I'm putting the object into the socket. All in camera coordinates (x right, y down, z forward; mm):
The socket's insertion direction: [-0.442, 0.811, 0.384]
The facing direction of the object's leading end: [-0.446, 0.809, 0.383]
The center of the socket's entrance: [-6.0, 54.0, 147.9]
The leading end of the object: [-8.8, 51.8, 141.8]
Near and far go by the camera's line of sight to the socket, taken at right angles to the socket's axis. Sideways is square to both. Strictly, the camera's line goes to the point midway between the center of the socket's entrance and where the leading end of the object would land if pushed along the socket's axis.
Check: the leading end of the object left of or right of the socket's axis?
left
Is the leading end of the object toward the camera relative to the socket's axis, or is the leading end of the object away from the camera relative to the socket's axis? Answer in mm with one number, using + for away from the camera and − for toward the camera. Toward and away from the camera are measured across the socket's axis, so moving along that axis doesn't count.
-5.9
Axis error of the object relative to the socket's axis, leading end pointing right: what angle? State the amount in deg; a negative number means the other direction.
-0.2
